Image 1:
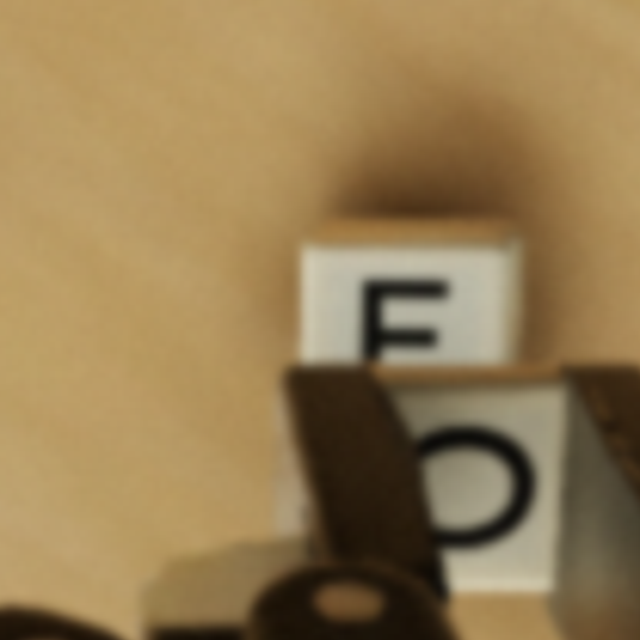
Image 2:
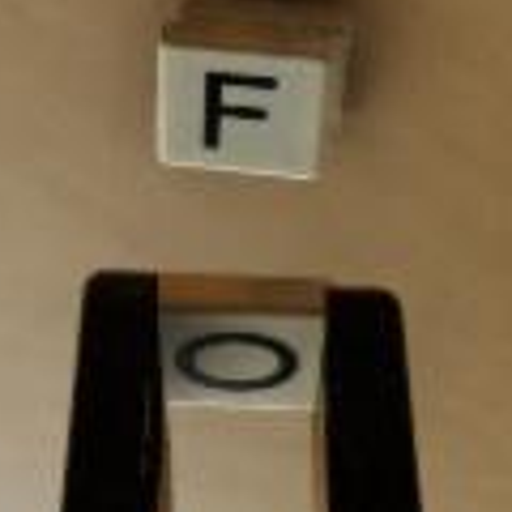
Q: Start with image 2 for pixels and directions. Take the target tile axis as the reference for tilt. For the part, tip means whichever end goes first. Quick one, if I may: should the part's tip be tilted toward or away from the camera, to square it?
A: Away
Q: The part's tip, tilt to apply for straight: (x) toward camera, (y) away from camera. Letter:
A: y
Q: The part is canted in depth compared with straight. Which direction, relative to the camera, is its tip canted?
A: Toward the camera
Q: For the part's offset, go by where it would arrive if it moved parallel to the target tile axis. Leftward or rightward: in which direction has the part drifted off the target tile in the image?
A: Rightward
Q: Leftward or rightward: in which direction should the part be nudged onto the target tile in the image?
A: Leftward
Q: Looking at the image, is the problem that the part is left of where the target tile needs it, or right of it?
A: It's right of it.
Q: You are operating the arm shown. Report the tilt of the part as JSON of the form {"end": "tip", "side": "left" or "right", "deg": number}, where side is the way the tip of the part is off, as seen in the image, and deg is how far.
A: {"end": "tip", "side": "left", "deg": 6}
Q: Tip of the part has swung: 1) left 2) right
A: 1
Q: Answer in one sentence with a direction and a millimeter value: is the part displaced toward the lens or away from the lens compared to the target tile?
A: It is displaced 5 mm away from the lens.
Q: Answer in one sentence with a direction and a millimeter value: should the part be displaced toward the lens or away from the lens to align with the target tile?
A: It should be displaced 5 mm toward the lens.
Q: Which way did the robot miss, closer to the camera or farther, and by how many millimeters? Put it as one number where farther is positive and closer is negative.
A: +5 mm
